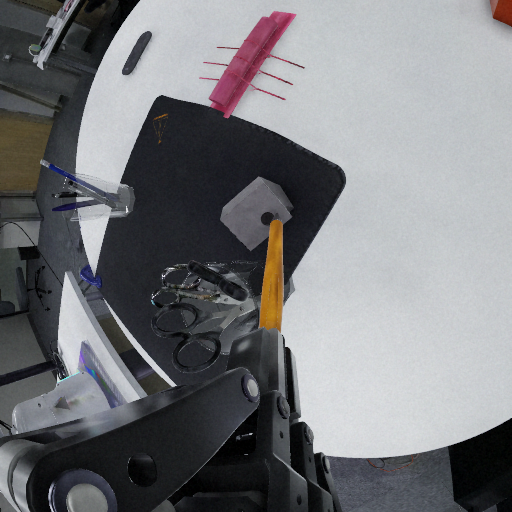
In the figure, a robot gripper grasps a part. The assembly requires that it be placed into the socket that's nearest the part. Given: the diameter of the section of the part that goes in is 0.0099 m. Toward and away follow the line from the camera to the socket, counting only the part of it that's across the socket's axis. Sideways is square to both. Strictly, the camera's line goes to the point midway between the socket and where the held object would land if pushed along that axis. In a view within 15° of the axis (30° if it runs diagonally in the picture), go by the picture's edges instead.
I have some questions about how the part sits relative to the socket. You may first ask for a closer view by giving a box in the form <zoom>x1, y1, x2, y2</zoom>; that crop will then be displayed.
<zoom>220, 160, 320, 260</zoom>
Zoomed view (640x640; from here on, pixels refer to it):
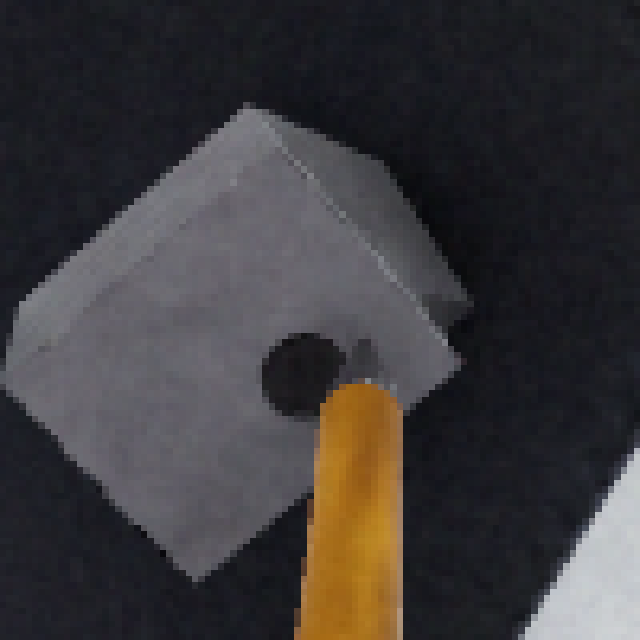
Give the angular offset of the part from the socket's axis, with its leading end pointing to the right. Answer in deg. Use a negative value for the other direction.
14.4
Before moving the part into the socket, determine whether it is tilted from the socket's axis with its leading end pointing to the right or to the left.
Right
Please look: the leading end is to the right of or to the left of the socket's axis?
Right
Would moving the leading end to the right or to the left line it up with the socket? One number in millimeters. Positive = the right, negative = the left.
-9
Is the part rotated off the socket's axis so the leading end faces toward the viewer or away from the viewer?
Toward
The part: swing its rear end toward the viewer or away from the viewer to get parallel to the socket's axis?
Toward
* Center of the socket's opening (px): (305, 376)
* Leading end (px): (364, 345)
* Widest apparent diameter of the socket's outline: 90 px
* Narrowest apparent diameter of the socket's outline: 86 px
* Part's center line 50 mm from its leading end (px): (353, 574)
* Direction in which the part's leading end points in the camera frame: [0.09, -0.61, 0.78]
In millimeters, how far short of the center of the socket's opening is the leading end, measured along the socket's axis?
Hard to tell at this size: probably 0 to 8 mm. A closer look would settle it.
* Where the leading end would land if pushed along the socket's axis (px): (364, 344)
